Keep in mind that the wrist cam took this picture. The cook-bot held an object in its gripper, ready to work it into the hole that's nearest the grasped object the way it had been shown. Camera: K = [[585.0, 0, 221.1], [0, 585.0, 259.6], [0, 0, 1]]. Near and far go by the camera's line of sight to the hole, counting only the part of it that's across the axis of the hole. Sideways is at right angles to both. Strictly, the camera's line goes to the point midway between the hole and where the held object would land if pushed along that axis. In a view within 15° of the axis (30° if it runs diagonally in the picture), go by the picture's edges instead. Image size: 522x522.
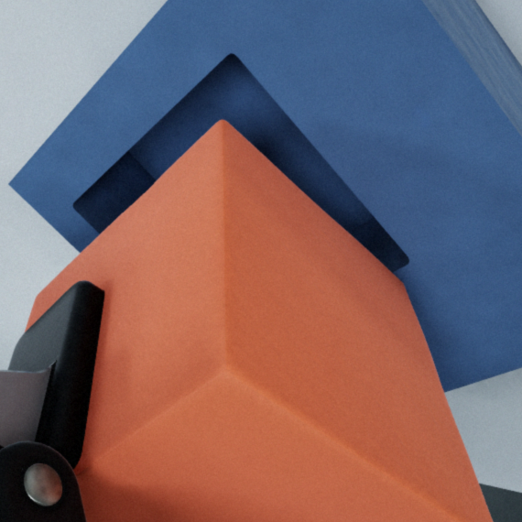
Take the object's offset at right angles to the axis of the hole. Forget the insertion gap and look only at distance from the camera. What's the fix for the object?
Move it toward the camera.

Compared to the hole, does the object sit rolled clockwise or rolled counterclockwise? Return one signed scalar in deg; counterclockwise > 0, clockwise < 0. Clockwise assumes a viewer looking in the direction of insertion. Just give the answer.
0.0

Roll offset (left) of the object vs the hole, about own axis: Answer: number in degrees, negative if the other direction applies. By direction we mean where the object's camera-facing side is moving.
0.0

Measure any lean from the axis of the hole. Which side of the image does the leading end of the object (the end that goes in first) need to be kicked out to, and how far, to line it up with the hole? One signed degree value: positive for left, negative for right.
-18.5°

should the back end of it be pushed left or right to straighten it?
left

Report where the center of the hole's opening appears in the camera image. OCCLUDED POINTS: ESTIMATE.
[227, 231]

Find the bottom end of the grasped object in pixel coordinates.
[219, 288]

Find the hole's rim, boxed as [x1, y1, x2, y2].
[70, 50, 412, 355]

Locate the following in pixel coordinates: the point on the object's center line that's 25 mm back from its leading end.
[221, 371]

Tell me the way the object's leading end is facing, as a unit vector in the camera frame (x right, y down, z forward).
[-0.02, -0.62, 0.79]

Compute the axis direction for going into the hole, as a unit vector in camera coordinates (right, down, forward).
[0.32, -0.57, 0.75]

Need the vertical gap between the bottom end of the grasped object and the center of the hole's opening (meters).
0.0140

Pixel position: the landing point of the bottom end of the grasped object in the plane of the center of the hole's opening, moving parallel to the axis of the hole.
[238, 254]

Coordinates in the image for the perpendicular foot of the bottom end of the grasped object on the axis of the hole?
[207, 264]

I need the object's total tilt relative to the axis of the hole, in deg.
19.9
